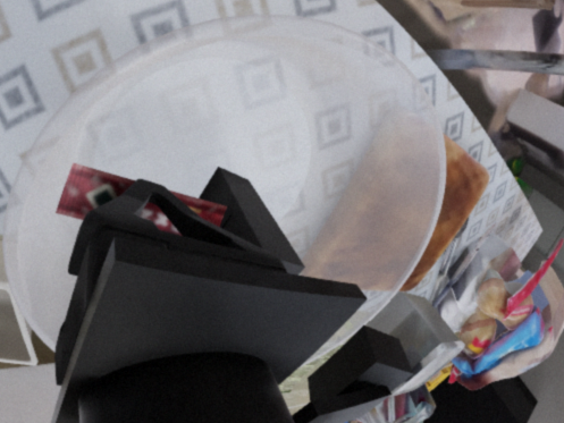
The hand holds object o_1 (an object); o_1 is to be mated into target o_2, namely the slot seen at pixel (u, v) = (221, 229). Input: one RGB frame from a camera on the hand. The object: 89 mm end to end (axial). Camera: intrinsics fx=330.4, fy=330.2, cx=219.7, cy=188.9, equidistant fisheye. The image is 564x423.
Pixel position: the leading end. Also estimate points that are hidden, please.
(219, 227)

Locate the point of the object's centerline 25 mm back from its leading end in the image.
(179, 218)

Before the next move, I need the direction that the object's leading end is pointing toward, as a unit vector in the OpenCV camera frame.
[0.84, 0.25, 0.49]

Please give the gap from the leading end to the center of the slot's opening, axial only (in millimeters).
8.0

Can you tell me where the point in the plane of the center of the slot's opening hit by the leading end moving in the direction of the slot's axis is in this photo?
(230, 231)

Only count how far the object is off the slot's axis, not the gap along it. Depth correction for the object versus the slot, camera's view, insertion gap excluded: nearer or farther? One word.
farther

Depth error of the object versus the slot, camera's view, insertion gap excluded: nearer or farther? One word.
nearer

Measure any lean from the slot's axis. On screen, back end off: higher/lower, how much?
Lower, 5°

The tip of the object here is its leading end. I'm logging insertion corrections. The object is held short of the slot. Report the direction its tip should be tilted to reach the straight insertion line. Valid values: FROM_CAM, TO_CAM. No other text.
TO_CAM

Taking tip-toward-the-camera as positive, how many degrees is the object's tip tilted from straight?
-2 degrees
